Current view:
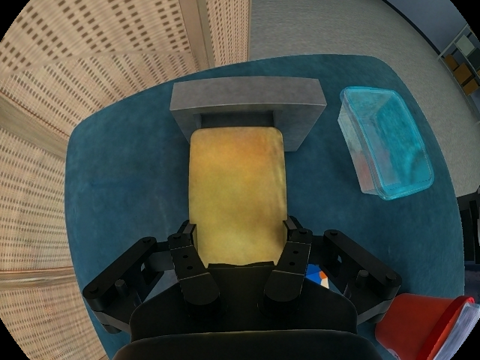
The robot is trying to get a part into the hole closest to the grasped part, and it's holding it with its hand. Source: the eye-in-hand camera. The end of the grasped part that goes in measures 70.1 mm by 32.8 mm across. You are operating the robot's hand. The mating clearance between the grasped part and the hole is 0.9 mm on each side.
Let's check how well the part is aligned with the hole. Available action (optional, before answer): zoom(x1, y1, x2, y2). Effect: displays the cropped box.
zoom(110, 60, 330, 280)
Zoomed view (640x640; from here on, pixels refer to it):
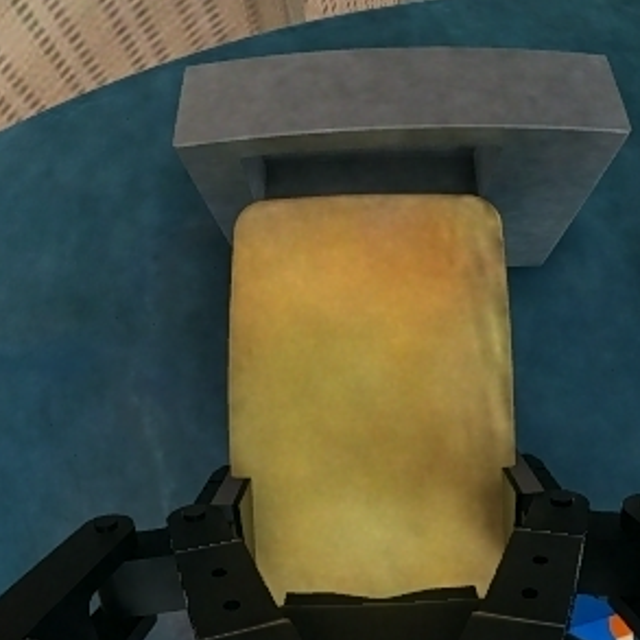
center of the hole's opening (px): (371, 181)
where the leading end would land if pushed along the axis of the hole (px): (363, 181)
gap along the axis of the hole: 0.0116 m
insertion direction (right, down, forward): [-0.05, -0.97, 0.24]
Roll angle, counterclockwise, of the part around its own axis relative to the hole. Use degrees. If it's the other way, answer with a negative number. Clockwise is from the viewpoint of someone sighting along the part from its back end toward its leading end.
0
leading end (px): (365, 216)
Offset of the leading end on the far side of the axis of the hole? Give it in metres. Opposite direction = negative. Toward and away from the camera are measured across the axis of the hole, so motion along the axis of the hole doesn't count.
0.0002
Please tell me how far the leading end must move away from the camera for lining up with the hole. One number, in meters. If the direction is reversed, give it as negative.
-0.0002
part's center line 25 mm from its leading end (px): (368, 301)
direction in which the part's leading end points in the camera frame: [-0.04, -0.99, 0.15]
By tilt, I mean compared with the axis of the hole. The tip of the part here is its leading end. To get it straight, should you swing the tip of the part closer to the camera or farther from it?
farther
